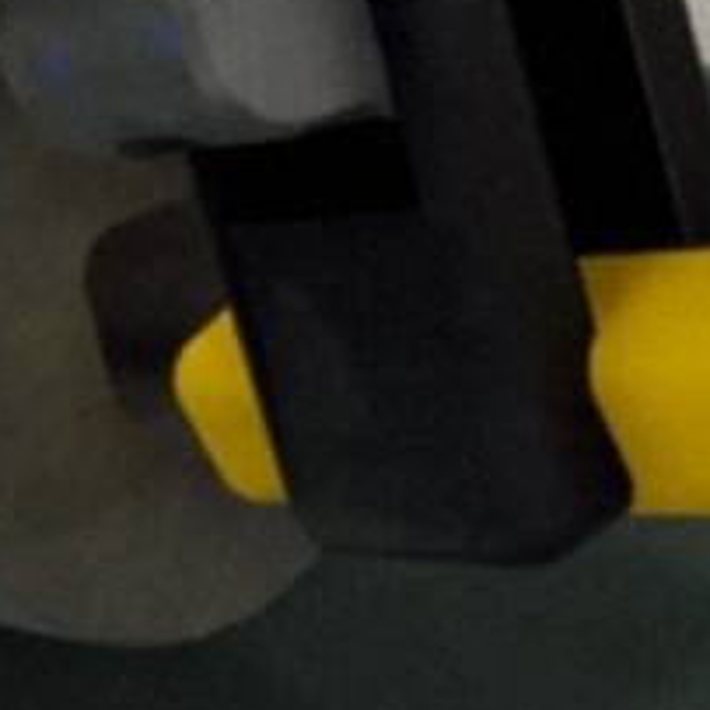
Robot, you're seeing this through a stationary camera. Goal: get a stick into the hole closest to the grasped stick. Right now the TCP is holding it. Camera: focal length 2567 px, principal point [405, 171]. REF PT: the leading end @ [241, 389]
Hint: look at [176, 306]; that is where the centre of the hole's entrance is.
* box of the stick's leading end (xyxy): [147, 270, 330, 510]
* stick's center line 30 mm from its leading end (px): [580, 382]
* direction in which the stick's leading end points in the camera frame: [-0.69, 0.07, 0.72]
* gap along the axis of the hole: 8 mm
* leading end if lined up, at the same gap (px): [251, 311]
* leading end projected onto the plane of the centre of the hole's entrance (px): [166, 382]
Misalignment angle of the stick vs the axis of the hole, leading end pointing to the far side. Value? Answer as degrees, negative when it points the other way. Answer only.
2
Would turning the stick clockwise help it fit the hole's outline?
Yes.
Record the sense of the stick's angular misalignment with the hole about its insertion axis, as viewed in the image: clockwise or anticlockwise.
anticlockwise
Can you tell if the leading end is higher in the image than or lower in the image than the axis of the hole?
lower
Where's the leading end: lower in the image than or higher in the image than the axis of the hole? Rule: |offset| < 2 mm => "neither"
lower
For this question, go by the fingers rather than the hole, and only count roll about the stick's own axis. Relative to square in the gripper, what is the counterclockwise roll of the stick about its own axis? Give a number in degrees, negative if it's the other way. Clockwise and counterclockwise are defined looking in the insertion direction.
14
